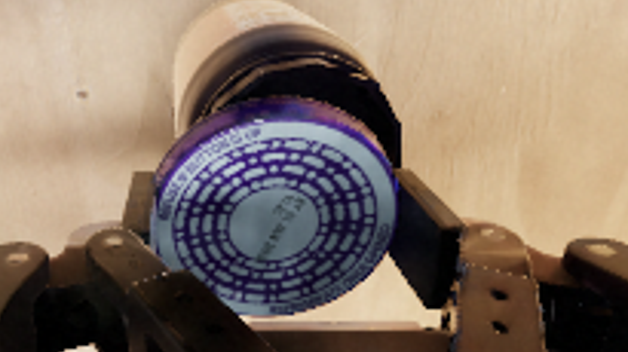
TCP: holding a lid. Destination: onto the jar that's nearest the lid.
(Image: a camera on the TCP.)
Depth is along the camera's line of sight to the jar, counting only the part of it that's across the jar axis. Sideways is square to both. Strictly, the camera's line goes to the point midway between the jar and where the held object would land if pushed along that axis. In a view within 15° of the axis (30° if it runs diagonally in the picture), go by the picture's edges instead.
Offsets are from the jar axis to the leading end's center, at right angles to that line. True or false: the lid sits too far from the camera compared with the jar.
True
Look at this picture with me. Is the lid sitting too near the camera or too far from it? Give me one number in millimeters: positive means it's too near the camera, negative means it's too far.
-2 mm
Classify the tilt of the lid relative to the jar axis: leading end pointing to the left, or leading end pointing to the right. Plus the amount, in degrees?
right, 3°
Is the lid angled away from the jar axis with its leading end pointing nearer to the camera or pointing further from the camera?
nearer
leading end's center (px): [268, 208]
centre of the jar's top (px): [300, 165]
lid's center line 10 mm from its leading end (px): [274, 229]
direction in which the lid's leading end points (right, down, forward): [0.00, -0.52, 0.85]
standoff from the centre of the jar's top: 12 mm
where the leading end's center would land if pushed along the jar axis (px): [262, 190]
